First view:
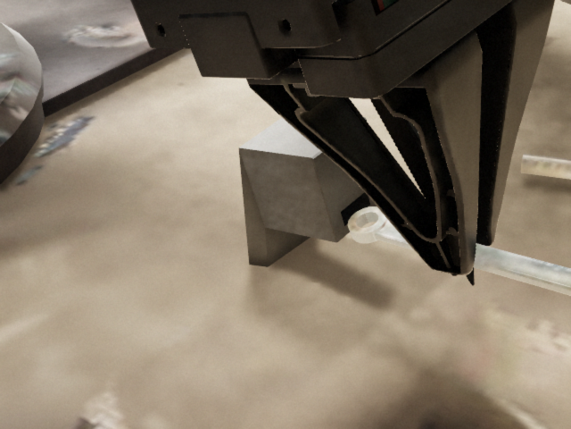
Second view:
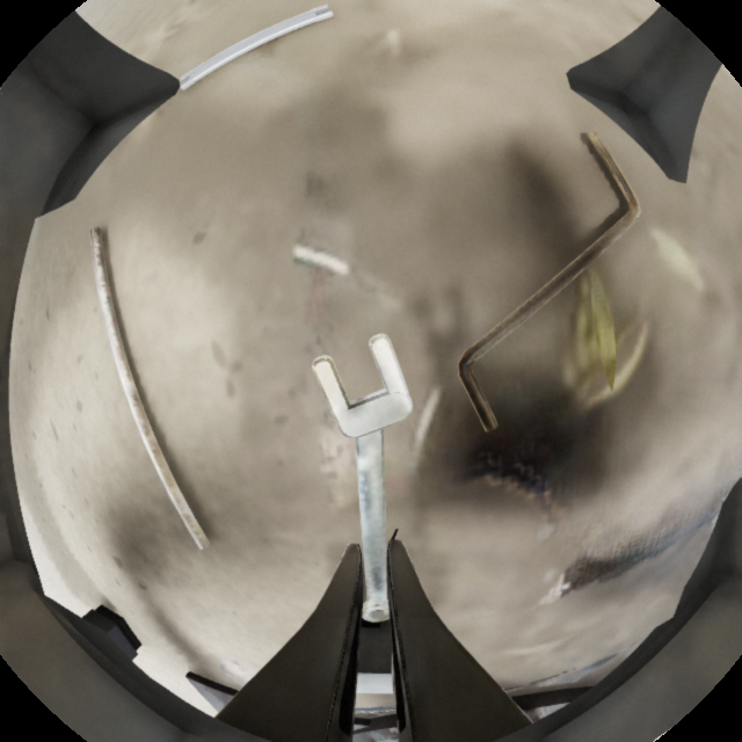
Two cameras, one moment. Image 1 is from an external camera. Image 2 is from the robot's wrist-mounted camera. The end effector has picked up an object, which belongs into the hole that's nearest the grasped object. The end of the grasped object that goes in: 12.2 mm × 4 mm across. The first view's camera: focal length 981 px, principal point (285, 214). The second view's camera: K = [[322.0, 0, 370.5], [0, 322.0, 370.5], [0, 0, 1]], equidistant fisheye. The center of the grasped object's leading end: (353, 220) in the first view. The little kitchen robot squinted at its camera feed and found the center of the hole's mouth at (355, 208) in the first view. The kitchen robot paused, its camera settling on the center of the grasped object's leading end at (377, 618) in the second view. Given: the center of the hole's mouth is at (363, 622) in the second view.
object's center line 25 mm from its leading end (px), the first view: (418, 238)
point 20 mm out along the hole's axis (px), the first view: (406, 217)
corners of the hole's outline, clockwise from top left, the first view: (340, 211), (366, 190), (370, 204), (344, 226)
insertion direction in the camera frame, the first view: [-0.71, -0.14, 0.69]
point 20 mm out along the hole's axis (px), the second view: (359, 599)
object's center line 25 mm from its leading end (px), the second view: (376, 583)
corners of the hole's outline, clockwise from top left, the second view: (348, 616), (380, 617), (380, 627), (346, 626)
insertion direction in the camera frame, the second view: [0.07, 0.95, 0.31]
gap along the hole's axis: 3.7 mm
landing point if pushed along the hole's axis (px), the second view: (378, 621)
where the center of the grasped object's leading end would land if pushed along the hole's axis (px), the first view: (344, 218)

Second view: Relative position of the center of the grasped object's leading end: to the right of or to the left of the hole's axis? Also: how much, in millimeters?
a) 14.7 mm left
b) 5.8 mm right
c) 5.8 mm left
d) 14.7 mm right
b

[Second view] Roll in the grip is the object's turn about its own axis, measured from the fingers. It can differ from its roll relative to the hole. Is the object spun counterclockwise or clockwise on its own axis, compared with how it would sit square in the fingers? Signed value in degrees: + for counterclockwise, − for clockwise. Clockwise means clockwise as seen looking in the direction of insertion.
8

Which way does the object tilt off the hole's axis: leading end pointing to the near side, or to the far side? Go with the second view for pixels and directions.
near side

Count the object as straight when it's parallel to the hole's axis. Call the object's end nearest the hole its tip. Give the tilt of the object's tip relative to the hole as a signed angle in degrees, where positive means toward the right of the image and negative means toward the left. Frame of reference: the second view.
-2°

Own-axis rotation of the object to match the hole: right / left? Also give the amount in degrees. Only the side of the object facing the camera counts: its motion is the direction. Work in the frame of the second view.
9° left

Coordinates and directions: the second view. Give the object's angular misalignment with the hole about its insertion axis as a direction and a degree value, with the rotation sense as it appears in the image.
anticlockwise 9 deg
